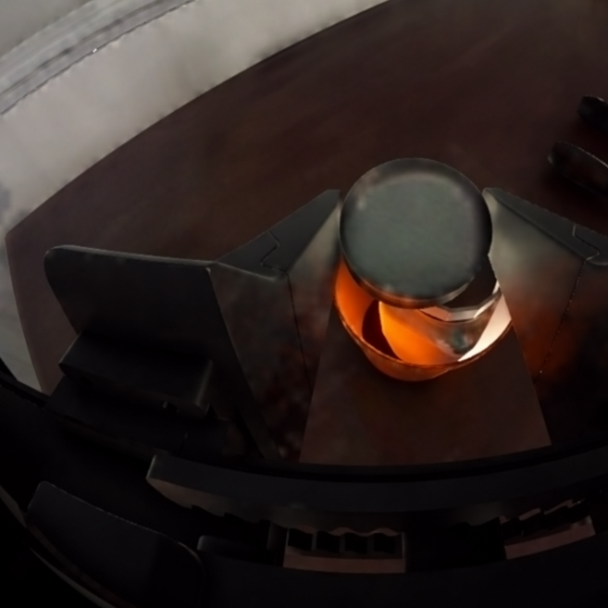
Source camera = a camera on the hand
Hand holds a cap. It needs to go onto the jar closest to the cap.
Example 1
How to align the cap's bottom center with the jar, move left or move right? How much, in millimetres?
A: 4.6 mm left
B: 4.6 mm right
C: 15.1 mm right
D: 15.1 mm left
C
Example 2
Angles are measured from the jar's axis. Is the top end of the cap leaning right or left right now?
Right
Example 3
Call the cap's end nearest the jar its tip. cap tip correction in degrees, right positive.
3
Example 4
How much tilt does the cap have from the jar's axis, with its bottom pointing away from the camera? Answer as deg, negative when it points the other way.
8
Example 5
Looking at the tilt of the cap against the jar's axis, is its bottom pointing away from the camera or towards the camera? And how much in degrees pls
8° away
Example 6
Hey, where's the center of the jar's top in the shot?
x=456, y=262
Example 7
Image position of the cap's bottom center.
x=413, y=239
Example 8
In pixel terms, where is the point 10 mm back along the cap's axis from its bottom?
x=416, y=226
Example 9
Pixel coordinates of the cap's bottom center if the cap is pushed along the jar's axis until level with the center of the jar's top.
x=409, y=263
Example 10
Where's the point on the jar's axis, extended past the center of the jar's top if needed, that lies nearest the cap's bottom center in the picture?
x=465, y=238
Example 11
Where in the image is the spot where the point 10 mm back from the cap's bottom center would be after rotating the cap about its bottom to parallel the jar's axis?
x=415, y=221
